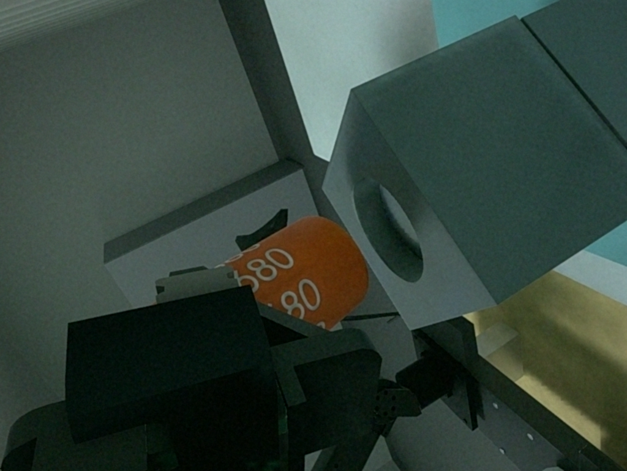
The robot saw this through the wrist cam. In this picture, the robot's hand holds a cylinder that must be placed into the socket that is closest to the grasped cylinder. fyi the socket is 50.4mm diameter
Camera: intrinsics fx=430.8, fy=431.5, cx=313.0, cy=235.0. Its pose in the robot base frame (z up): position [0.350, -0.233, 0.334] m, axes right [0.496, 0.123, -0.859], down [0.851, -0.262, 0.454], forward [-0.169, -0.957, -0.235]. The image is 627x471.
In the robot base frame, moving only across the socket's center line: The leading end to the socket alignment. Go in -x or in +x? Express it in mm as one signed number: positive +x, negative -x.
1.1
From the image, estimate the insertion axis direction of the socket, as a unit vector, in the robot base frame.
[0.00, 0.00, -1.00]
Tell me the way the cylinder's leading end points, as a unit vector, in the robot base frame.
[-0.13, -0.43, -0.89]
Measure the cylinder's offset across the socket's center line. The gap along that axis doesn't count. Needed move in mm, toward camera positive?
10.7 mm
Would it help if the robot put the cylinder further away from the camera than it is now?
No
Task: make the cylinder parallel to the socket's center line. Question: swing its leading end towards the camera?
Yes
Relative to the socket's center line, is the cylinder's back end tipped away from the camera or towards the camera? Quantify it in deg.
Towards, 26°
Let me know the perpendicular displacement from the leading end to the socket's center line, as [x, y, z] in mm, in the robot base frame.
[1.1, 10.7, 0.0]
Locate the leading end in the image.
(327, 262)
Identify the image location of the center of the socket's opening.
(385, 230)
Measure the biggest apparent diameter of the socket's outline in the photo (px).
116 px
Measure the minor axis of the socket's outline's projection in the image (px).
45 px
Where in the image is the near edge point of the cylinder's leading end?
(357, 243)
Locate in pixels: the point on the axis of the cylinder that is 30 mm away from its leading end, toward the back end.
(280, 296)
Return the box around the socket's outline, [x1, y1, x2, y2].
[353, 177, 423, 282]
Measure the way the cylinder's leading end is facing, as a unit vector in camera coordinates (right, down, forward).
[0.65, -0.40, 0.64]
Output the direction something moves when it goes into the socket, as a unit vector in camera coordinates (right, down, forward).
[0.86, -0.45, 0.24]
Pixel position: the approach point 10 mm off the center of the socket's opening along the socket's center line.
(366, 241)
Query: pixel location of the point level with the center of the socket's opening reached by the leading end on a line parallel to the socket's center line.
(377, 234)
